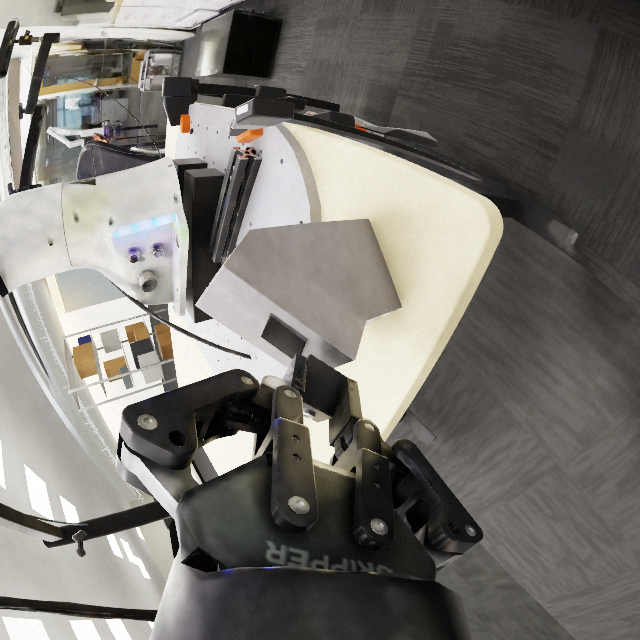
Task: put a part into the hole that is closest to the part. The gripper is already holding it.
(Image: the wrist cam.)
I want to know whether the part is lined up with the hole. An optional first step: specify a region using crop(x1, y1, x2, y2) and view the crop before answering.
crop(170, 210, 410, 450)
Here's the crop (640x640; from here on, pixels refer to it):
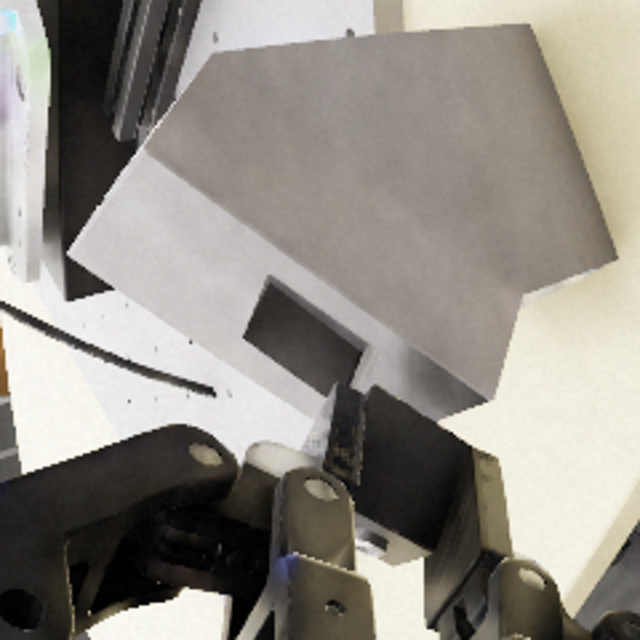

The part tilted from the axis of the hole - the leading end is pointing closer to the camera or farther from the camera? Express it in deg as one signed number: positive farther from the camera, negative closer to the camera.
-5.6

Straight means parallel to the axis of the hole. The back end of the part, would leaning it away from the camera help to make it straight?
No

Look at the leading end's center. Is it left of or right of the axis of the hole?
Right

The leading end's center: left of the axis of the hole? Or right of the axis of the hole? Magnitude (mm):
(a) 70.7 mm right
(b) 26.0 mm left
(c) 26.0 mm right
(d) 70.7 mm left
c
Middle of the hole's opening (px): (307, 346)
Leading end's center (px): (404, 430)
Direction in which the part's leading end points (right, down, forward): [0.32, -0.80, 0.50]
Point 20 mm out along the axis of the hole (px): (274, 423)
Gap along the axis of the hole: 10.2 mm
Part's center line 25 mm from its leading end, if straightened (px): (368, 534)
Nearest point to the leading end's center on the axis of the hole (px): (290, 384)
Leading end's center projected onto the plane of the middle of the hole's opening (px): (418, 390)
